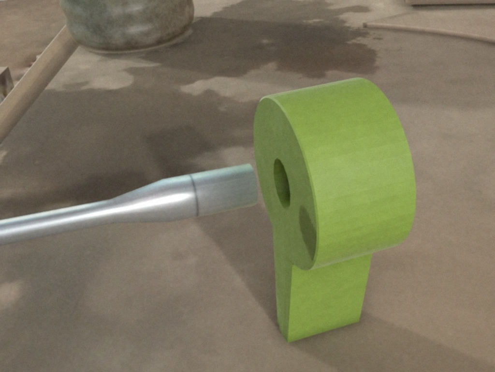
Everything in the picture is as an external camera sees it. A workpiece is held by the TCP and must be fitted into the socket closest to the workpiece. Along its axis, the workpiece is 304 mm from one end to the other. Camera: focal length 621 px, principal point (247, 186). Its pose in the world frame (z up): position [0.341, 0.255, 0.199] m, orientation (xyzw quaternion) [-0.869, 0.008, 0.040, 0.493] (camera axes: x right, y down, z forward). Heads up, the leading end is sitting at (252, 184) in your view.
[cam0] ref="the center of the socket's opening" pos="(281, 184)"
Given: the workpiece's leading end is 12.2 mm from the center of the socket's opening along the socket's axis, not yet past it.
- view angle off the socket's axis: 74°
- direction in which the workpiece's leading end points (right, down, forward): [0.95, -0.21, 0.24]
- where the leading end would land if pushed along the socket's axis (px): (285, 176)
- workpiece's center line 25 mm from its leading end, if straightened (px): (181, 200)

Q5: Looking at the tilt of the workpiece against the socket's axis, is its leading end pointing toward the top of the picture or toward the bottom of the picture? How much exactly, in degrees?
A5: 1° down

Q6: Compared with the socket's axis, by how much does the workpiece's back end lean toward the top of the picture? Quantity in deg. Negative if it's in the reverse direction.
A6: 1

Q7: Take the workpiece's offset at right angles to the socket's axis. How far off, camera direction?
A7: 6.7 mm too close to the camera.

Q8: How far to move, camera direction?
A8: 6.7 mm away from the camera.

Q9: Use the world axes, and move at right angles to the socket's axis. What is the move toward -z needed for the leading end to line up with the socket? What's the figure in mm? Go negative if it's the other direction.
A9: 5.6

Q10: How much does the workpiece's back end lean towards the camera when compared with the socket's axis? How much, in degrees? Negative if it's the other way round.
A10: 0

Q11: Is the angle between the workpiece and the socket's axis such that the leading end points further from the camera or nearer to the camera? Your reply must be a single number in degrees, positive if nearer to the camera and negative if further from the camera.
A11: 0

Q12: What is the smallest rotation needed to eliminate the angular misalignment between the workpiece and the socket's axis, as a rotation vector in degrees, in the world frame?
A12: [0, -1, 0]

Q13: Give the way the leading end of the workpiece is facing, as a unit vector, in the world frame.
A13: [0.94, 0.33, -0.02]

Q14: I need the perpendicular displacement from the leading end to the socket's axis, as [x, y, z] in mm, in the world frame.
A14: [-1.5, 4.2, -5.6]

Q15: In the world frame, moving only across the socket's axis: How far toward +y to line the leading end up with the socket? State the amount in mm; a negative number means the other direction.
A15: 4.2
